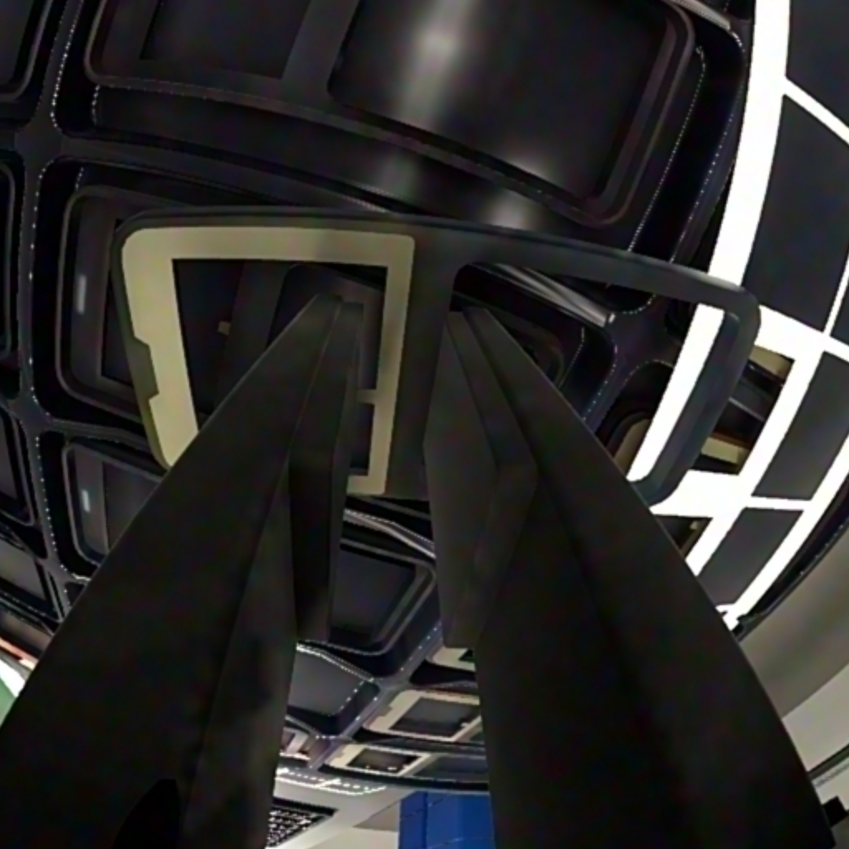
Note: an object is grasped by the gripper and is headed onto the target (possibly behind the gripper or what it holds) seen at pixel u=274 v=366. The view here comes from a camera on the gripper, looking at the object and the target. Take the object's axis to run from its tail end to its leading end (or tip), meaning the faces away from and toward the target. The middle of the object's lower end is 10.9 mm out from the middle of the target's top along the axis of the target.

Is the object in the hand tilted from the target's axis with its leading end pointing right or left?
Left

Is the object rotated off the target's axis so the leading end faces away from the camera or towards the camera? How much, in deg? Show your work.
Leading end at [449, 373]
10 mm back along its center line: [456, 410]
If it were straight, that would be at [455, 402]
The difference has a component of 7.2 px away from the camera
At about 6.43 px/mm, that's 7.2 / 6.43 = 1.1 mm
Its tail end leans asin(1.1 / 10) = 6° that way, so its leading end points towards the camera
So: Towards, 6 degrees

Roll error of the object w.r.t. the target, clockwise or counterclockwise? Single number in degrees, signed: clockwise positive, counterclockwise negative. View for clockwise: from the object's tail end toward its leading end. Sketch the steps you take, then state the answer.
Across its leading end, its midline runs from [140, 351] to [707, 403]
Matched to the target, that would run from [136, 279] to [673, 454]
So it's rolled about 15° counterclockwise
So: -15

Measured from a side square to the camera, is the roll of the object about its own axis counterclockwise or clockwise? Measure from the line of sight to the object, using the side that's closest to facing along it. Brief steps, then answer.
Across its leading end, its midline runs from [140, 351] to [707, 403]
Square to the camera, that would run from [169, 426] to [731, 327]
So it's rolled about 18° clockwise
So: Clockwise

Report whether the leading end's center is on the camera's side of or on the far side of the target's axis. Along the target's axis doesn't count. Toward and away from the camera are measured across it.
Camera's side

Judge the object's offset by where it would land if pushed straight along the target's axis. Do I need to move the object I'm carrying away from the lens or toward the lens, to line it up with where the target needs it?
I need to move it away from the lens.
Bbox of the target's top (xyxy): [54, 179, 582, 534]
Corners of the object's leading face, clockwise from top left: [118, 210], [757, 289], [657, 493], [166, 457]
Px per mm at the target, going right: 5.1
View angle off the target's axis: 29 degrees
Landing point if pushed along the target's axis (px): [445, 348]
